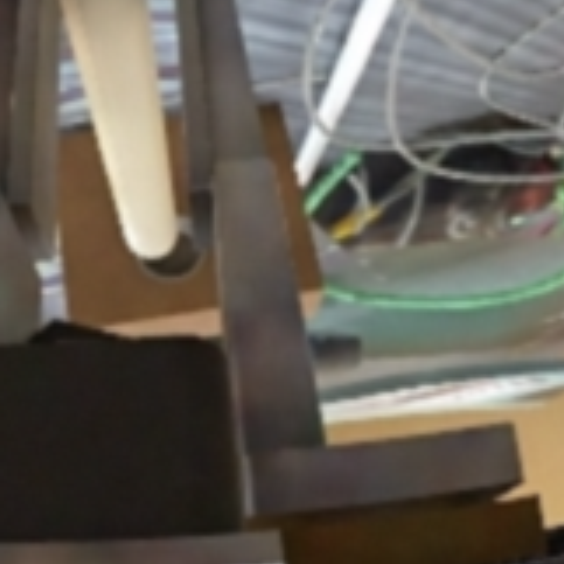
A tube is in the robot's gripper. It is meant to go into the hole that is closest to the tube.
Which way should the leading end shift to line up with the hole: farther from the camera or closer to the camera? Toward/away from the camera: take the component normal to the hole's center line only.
Farther
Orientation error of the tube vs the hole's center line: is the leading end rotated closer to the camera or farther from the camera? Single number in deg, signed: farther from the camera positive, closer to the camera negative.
0
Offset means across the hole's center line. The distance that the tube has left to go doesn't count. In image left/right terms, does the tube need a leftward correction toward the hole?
No
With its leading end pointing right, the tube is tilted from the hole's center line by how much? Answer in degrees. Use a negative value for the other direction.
0
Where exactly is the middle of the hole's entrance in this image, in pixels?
(170, 247)
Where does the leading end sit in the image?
(151, 234)
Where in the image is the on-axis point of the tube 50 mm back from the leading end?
(137, 162)
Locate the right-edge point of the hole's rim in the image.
(202, 241)
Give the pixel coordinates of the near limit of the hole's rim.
(175, 277)
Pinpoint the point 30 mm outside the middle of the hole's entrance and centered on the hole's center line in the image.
(165, 212)
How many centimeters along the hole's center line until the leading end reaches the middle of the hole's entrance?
Unclear at this size: probably 1.60 to 4.40 cm. A closer look would help.
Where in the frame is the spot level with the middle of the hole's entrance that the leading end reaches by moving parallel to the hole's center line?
(157, 261)
